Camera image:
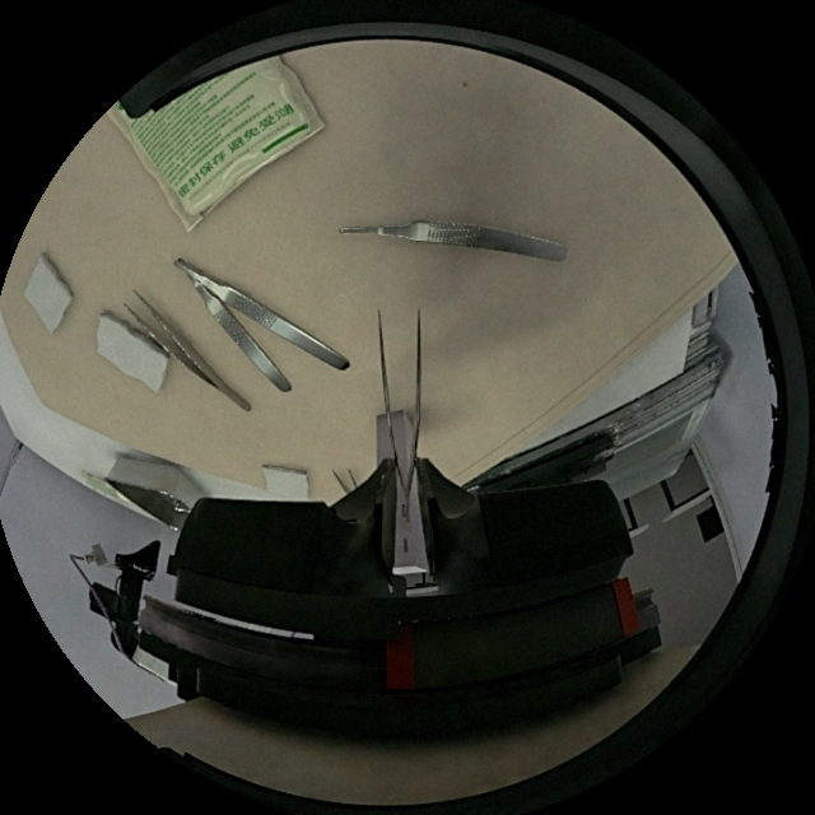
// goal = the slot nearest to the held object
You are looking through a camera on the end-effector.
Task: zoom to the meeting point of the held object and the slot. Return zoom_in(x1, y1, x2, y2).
zoom_in(330, 460, 460, 590)
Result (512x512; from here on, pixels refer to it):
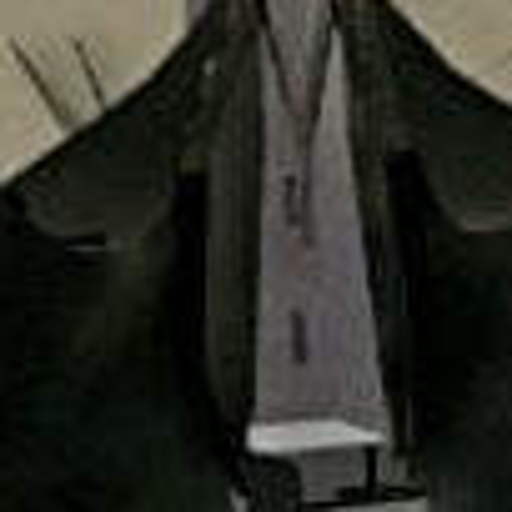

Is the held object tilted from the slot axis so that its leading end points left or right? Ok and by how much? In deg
left, 14.8 degrees

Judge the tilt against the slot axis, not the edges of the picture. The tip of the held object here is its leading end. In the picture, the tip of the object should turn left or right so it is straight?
right
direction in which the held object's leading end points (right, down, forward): [0.02, 0.75, 0.67]

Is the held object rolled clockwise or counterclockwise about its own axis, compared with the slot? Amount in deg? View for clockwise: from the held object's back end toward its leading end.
counterclockwise, 1.8 degrees

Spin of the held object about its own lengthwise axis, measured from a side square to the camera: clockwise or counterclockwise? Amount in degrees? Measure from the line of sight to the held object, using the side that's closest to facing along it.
counterclockwise, 1.7 degrees
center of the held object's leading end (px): (307, 235)
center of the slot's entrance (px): (290, 202)

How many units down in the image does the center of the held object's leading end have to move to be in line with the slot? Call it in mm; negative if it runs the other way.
-6.6

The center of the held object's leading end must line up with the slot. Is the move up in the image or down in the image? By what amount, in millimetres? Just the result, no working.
up, 6.6 mm
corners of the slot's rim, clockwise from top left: (280, 177), (296, 174), (300, 228), (284, 230)
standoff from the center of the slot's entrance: 1.4 mm

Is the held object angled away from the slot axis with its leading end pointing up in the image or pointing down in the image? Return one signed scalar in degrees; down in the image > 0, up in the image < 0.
10.5

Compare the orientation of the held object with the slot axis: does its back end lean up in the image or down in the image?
up
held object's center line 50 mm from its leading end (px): (299, 65)
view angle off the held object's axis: 26.2 degrees
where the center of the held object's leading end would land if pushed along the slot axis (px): (309, 237)
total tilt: 18.3 degrees
